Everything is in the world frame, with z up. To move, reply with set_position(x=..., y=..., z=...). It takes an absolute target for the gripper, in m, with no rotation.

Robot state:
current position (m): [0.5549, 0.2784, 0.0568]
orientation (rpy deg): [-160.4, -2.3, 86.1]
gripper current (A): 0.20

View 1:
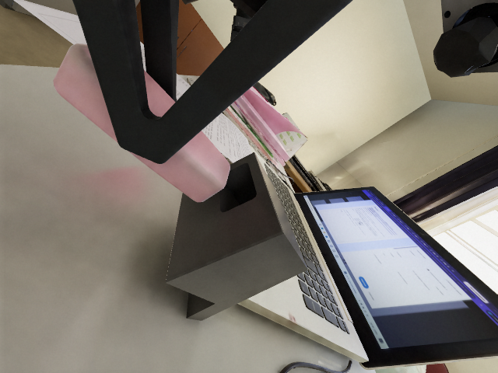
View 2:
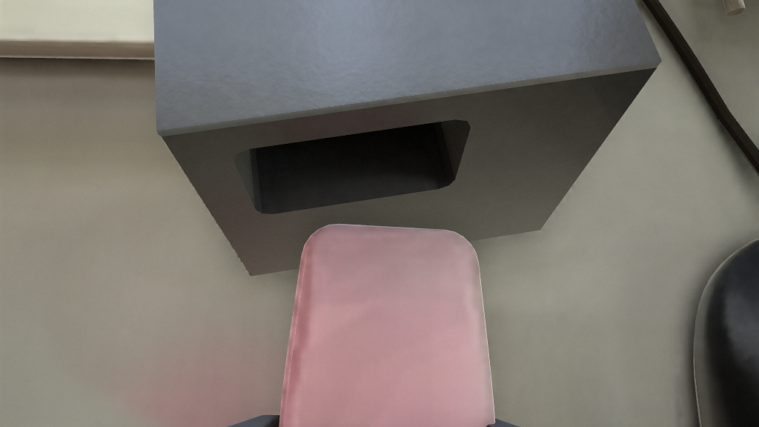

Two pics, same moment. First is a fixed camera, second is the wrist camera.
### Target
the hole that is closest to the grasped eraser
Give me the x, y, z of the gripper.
[0.5549, 0.2784, 0.0568]
